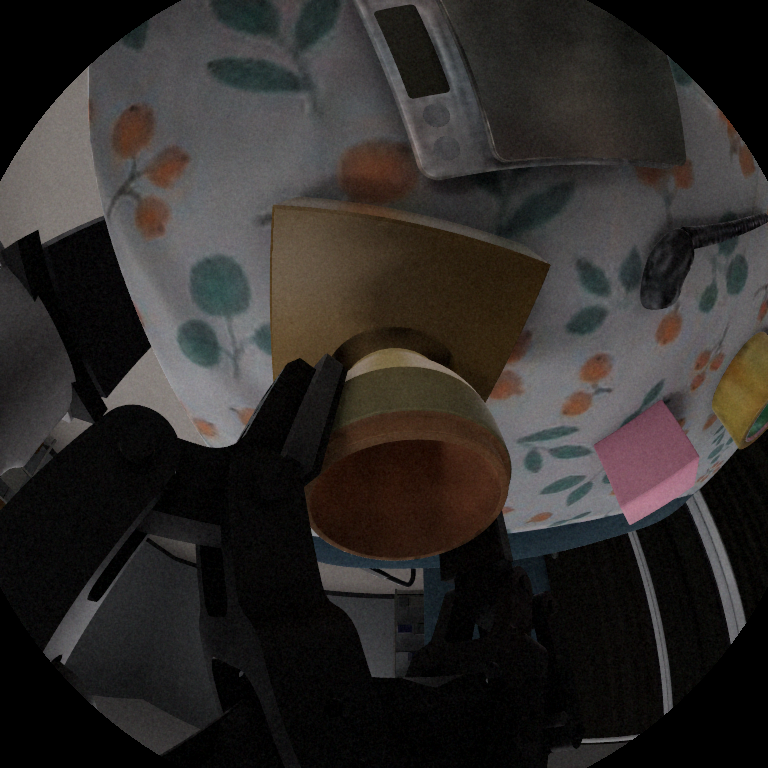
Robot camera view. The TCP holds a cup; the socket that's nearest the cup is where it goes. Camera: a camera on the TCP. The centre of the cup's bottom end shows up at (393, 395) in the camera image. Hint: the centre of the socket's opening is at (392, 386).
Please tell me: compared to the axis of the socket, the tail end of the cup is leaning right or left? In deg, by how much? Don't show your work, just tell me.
4 deg right
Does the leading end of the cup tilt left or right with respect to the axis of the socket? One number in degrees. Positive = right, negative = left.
-4
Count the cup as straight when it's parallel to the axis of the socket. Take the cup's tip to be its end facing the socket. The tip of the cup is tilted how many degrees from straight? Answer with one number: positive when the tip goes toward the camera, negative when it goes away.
-11°
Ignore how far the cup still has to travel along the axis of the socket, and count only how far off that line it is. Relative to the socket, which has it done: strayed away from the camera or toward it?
toward
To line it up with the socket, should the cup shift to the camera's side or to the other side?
the other side
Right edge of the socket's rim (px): (459, 387)
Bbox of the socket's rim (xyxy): [325, 326, 460, 430]
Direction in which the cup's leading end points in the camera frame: [-0.03, -0.48, 0.88]
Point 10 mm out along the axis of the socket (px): (392, 403)
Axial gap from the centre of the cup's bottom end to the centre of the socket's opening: 7.0 mm
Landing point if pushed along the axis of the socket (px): (393, 383)
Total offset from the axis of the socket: 1.4 mm
